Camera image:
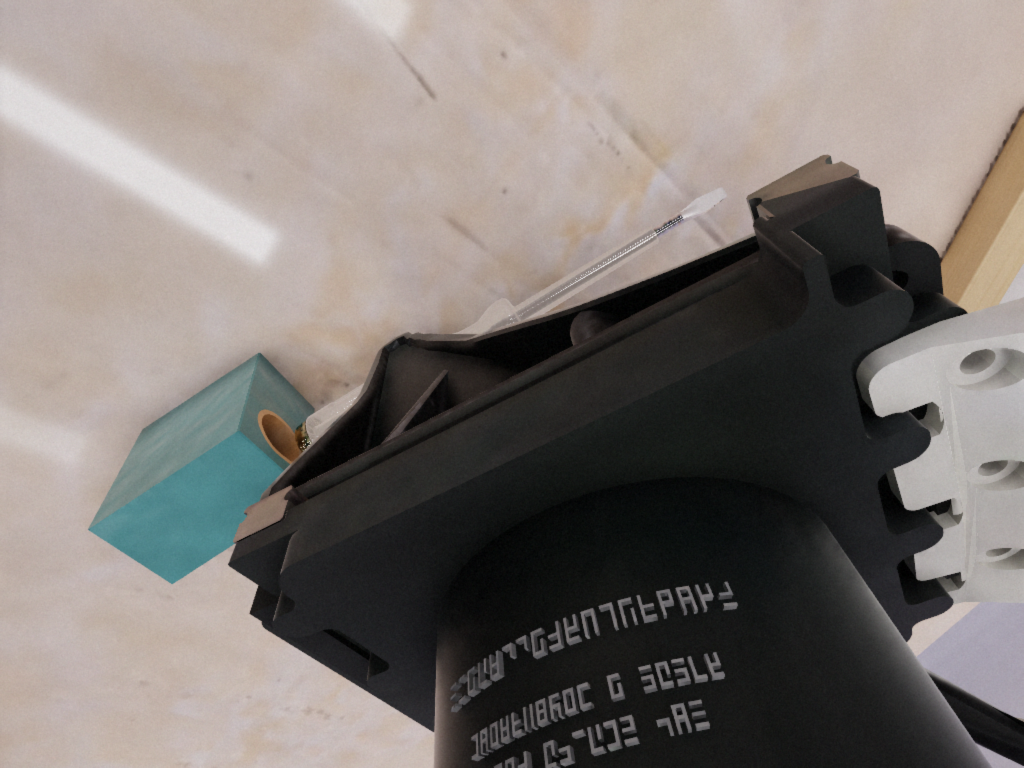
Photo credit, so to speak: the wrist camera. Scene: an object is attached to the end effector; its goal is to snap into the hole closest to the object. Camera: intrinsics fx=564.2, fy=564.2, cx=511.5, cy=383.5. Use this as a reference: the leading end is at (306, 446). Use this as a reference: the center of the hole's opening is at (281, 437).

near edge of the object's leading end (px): (297, 452)
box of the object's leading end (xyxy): [291, 427, 320, 464]
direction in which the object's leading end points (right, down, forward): [-0.85, 0.50, 0.13]
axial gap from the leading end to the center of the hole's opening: 2 mm
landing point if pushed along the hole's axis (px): (299, 450)
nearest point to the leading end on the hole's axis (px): (288, 433)

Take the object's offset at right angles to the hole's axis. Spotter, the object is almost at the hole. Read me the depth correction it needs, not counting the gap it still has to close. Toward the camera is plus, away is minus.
+5 mm

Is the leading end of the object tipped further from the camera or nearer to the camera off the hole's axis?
further

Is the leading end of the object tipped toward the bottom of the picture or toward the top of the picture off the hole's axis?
up

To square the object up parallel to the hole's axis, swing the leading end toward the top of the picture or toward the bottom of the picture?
down
